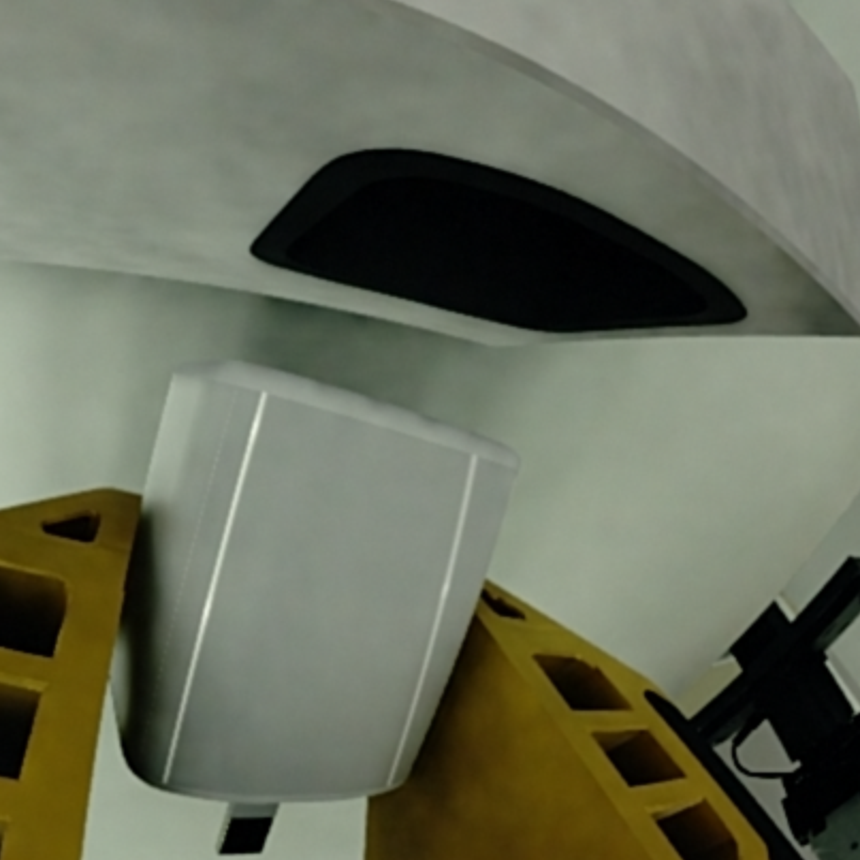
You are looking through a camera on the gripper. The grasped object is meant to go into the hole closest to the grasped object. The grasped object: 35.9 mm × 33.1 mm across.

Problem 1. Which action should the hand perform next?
Swing the grasped object's back end 7 degrees to the right, pivoting on its leading end. Twist it 5 degrees anticlockwise, as seen from its back end. Move the grasped object 14.5 mm to the right and 4.1 mm nearer to the camera. Then push it straight in.
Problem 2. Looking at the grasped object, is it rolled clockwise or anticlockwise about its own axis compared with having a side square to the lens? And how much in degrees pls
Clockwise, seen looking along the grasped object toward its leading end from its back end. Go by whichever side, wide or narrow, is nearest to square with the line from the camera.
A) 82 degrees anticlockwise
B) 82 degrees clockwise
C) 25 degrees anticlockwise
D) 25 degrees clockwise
D
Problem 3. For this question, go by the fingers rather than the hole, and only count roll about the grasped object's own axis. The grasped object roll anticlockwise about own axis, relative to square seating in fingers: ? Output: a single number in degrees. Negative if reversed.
-6
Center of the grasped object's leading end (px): [343, 397]
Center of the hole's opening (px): [492, 273]
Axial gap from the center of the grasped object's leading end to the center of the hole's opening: 15.9 mm
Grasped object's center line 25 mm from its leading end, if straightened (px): [311, 607]
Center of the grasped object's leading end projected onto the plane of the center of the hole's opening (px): [362, 264]
